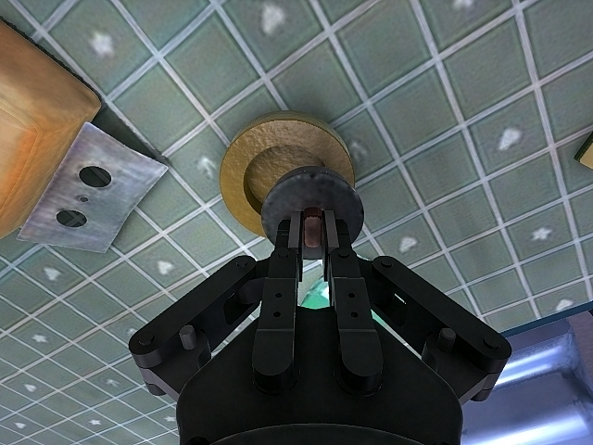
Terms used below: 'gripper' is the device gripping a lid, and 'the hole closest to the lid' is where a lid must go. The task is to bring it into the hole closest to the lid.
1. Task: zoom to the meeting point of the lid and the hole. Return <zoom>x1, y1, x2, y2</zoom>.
<zoom>190, 60, 420, 290</zoom>
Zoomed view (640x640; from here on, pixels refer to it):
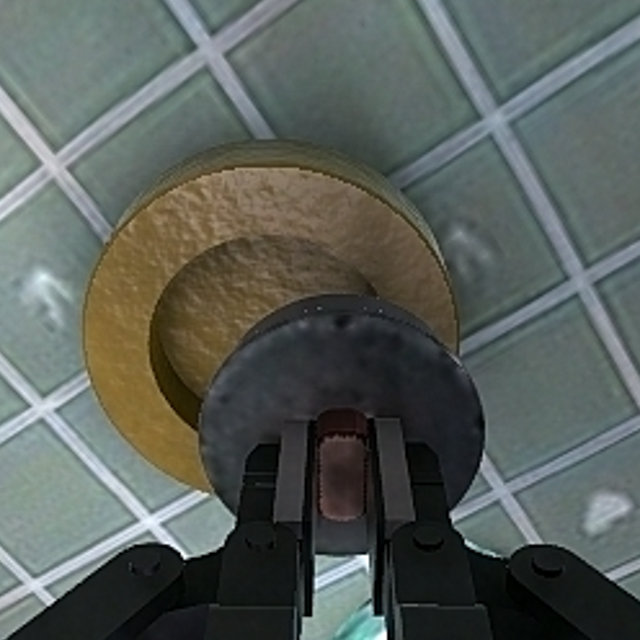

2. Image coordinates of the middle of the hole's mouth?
(270, 353)

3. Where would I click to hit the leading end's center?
(339, 405)

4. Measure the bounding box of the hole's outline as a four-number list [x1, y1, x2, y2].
[148, 235, 393, 455]

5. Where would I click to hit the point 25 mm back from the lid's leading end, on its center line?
(341, 466)

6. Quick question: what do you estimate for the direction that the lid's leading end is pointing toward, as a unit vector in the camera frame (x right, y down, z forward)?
[0.02, -0.54, 0.84]

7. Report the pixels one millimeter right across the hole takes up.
3.9

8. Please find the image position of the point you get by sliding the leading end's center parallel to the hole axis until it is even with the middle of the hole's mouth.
(336, 352)
